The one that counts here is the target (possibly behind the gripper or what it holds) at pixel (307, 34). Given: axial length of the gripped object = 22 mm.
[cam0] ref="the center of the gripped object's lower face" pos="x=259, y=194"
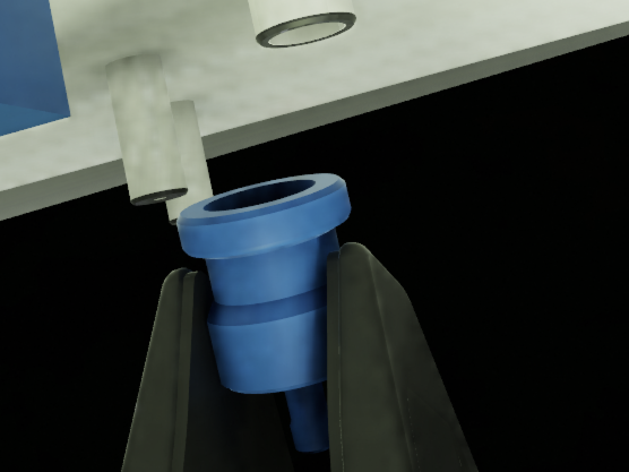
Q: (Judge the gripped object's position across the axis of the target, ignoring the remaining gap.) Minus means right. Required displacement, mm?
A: -6.7 mm

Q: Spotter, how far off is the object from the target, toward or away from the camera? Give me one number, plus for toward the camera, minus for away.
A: -6.5 mm

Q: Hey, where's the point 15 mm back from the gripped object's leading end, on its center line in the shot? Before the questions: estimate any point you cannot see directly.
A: x=298, y=365

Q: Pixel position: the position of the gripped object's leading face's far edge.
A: x=258, y=182

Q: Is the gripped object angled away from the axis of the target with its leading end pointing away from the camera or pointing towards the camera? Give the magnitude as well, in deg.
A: 14.7° towards

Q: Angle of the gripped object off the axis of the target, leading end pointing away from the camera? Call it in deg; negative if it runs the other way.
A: -14.7

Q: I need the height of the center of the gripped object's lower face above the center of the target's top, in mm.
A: 11.3

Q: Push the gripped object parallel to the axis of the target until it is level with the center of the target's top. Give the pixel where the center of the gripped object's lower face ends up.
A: x=231, y=66

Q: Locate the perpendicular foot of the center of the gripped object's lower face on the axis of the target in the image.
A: x=337, y=168

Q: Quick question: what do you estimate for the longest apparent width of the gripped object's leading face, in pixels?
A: 173

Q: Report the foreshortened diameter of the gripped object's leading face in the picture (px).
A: 27

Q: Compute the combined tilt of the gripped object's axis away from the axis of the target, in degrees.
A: 14.7
